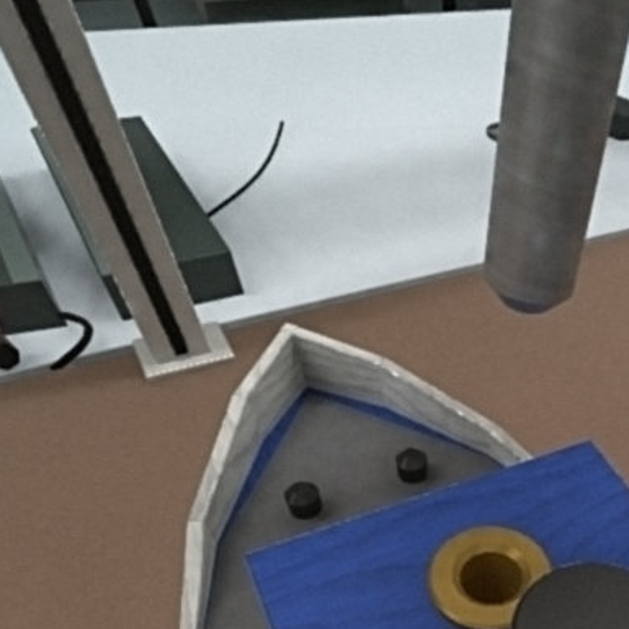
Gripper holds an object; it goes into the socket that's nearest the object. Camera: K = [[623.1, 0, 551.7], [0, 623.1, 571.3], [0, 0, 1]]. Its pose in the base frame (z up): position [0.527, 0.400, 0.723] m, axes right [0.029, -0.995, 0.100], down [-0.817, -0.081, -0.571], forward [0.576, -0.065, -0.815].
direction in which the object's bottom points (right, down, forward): [-0.19, 0.65, 0.73]

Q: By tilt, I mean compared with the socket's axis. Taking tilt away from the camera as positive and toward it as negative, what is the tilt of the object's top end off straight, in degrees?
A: +7°

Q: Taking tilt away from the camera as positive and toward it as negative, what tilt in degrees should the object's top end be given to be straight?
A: -7°
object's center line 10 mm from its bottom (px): (546, 175)
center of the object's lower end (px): (525, 301)
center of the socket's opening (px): (491, 573)
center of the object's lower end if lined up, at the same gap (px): (500, 323)

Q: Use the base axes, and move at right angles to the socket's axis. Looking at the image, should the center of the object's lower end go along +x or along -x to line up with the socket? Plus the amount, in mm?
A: 3.6 mm -x

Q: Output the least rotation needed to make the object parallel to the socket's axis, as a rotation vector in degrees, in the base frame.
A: [-5, -7, 0]

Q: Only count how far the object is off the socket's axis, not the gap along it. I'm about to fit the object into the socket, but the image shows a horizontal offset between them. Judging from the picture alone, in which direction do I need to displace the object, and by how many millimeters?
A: Left, 2.0 mm.

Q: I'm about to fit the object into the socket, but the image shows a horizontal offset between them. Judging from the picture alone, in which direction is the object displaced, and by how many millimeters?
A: Right, 2.0 mm.

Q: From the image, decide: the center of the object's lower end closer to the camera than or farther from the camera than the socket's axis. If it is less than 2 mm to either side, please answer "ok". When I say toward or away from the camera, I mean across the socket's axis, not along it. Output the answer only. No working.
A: farther

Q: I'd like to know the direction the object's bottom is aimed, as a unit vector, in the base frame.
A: [-0.12, 0.09, -0.99]
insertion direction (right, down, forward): [-0.10, 0.57, 0.81]
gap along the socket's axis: 37.4 mm
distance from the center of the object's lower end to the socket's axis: 4.1 mm
